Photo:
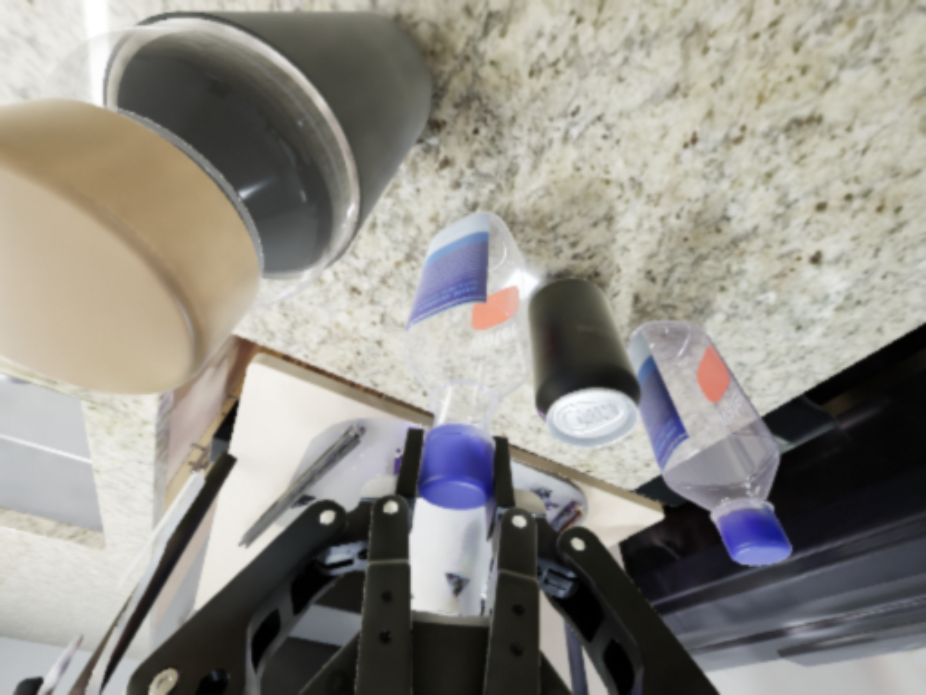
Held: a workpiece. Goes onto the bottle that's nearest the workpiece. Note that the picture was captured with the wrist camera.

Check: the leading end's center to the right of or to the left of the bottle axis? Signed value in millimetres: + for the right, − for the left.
-0.2
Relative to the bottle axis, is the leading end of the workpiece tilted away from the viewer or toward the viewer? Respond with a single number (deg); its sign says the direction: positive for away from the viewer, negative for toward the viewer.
-5
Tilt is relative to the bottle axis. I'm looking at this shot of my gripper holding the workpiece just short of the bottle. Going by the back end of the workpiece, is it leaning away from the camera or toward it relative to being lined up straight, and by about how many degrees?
Away from the camera, 5°
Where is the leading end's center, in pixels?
(459, 443)
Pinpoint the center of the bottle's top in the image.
(460, 437)
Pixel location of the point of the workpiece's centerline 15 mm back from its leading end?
(456, 476)
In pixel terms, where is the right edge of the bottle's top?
(489, 440)
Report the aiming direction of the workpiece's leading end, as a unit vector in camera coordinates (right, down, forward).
[0.08, -0.72, 0.69]
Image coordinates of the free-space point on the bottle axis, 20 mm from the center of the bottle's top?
(457, 479)
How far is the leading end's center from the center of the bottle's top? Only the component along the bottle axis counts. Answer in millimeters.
3.4 mm
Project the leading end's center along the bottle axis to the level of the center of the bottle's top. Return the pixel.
(460, 436)
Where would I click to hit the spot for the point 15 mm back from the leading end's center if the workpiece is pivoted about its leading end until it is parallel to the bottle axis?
(456, 475)
